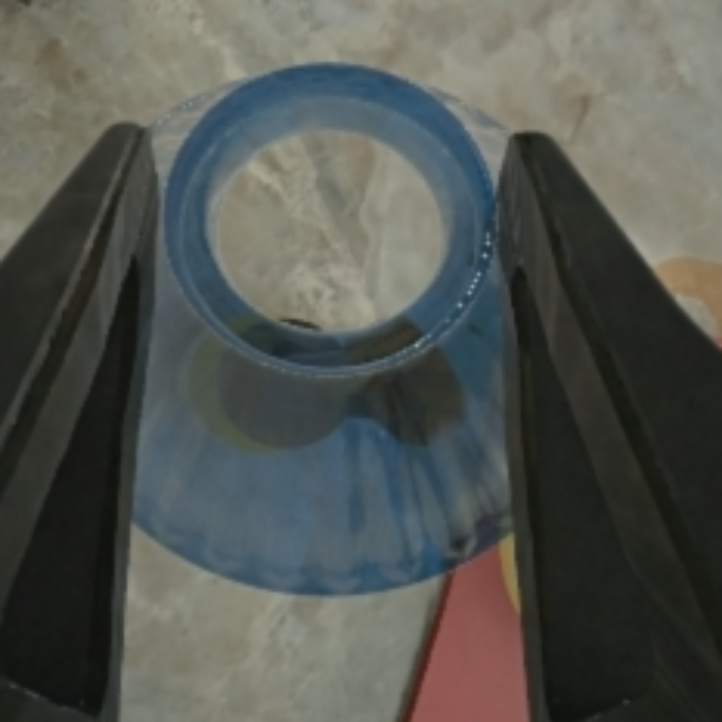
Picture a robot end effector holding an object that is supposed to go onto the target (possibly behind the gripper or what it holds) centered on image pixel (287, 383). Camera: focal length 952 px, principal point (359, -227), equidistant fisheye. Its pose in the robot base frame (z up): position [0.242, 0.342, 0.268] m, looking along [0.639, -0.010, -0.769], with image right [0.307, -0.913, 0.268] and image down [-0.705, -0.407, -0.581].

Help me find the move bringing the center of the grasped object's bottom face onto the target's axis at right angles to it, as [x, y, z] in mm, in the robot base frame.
[-9.4, -5.3, 0.0]
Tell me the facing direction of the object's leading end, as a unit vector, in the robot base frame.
[0.01, -0.24, -0.97]
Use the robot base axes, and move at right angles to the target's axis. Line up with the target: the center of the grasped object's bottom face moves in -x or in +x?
-x
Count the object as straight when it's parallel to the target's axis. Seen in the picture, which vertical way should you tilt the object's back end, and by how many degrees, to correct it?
Down, 4°
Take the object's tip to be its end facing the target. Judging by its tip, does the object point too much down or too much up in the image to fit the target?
down
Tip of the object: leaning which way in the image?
Right
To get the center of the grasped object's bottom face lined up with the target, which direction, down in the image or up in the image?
Down
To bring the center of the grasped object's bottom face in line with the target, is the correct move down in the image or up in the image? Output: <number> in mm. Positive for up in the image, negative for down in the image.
-10.6
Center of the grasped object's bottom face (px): (327, 323)
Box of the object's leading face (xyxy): [45, 70, 606, 594]
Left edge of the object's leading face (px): (46, 308)
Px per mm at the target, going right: 4.8
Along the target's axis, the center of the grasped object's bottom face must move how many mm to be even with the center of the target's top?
Can't tell exactly when looking along the axis: about 38 to 60 mm. A look from the side would help.
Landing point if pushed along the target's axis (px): (278, 335)
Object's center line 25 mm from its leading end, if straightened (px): (368, 312)
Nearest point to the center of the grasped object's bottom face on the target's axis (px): (338, 382)
